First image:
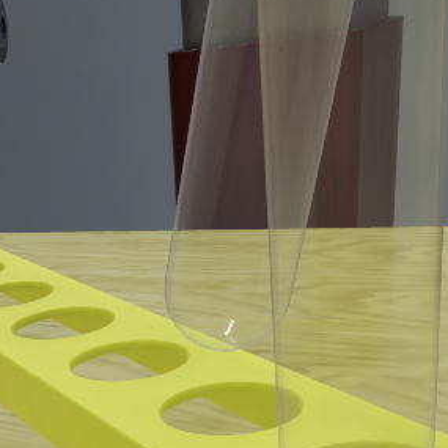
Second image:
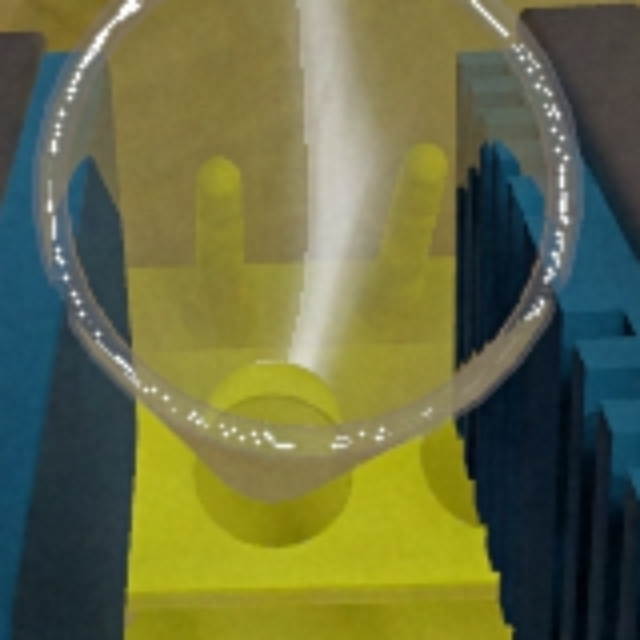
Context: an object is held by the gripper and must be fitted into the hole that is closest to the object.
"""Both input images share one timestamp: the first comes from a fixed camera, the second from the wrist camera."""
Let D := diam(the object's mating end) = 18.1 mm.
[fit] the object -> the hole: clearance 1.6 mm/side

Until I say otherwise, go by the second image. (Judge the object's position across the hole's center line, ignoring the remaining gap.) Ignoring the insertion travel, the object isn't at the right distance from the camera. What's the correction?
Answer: Bring it closer to the camera.

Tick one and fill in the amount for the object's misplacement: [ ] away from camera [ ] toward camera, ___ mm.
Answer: Away from camera, 2.2 mm

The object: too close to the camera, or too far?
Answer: Too far

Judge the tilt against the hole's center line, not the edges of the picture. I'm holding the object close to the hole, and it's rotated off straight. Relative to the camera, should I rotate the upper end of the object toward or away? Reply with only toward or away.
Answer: away

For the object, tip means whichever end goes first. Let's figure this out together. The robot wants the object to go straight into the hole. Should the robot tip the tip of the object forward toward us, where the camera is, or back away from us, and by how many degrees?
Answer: Forward toward us, 14 degrees.
